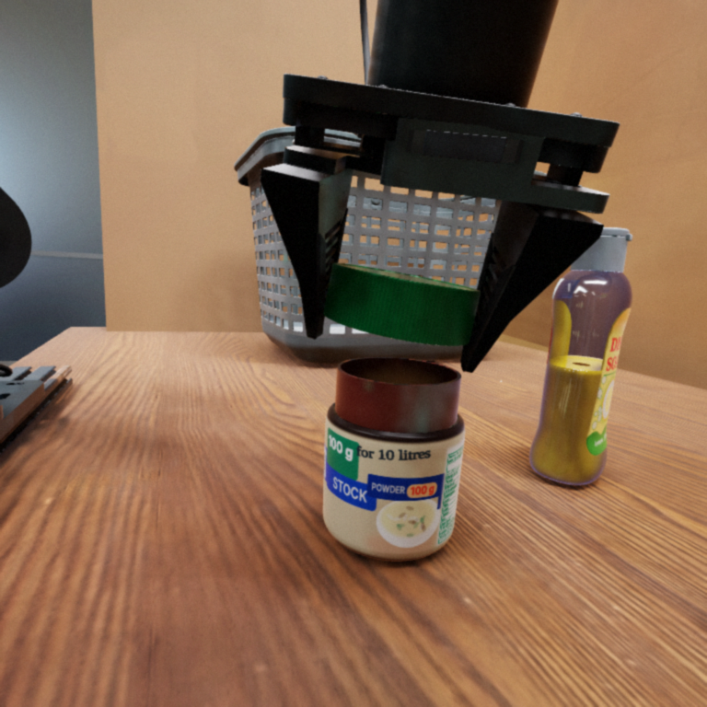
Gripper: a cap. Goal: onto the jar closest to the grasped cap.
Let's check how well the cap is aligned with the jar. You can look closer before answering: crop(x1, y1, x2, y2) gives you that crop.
crop(240, 240, 510, 510)
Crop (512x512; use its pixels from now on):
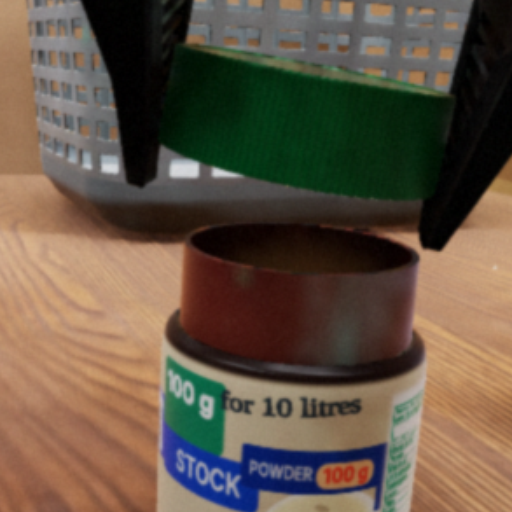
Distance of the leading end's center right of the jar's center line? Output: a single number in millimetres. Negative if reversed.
-3
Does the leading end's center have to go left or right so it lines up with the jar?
Right
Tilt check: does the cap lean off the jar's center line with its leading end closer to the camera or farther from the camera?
Farther
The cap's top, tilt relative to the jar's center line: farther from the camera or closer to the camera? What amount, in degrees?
Closer, 2.1°
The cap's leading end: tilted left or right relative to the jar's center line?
Left
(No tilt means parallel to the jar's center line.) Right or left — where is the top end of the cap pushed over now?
It is pushed over to the right.
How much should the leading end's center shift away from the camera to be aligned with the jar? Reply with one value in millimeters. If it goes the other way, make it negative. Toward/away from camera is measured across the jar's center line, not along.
+3
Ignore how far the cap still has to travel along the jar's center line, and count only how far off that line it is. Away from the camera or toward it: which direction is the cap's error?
Toward the camera.
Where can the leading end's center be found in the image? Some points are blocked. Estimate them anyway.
(295, 162)
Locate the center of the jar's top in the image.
(300, 245)
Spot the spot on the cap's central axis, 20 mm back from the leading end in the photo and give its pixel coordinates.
(311, 80)
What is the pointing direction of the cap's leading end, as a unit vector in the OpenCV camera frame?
[-0.18, 0.96, 0.23]
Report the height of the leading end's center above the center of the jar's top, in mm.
21 mm
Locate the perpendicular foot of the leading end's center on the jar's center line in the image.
(306, 161)
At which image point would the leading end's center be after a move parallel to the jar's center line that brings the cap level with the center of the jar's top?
(289, 247)
